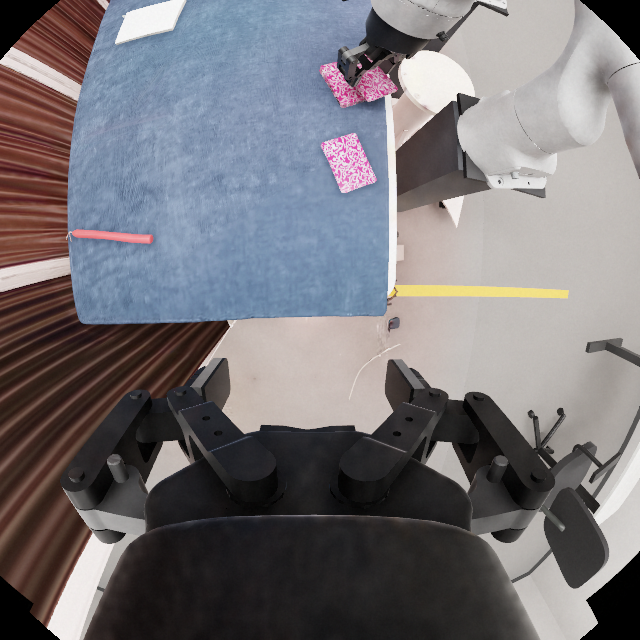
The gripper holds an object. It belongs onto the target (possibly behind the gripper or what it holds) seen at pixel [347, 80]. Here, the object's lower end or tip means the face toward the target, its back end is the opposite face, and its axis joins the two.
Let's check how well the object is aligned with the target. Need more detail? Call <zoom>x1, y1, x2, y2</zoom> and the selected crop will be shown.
<zoom>280, 20, 440, 180</zoom>
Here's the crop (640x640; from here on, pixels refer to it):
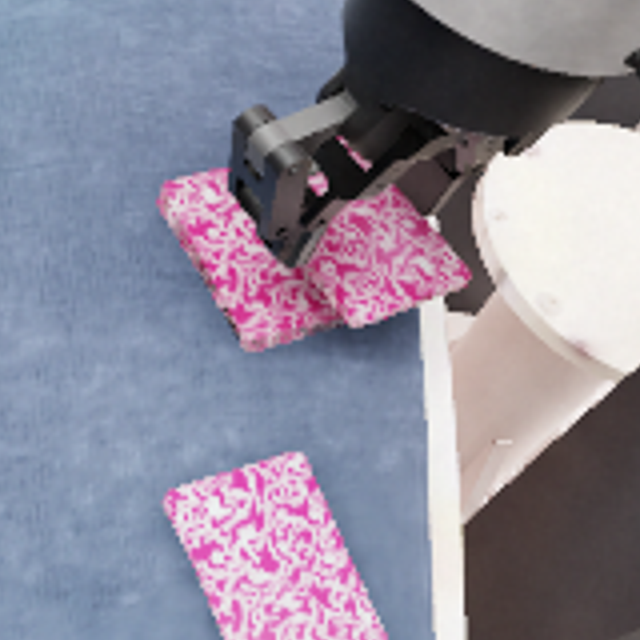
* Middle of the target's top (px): (268, 241)
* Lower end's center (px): (347, 226)
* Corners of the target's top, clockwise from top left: (158, 182), (289, 152), (378, 308), (245, 342)
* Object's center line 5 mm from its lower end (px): (350, 220)
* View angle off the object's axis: 38°
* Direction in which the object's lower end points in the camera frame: [-0.10, -0.23, 0.97]
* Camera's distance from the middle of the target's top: 51.3 cm

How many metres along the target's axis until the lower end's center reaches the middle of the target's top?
Unclear from this far: probably 0.000 to 0.046 m. A closer look would help.
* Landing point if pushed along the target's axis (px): (335, 255)

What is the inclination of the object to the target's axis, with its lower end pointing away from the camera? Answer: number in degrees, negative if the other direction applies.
-2

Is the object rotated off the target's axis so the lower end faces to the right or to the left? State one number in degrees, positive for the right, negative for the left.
-2

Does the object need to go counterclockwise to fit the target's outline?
No

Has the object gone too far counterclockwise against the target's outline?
Yes
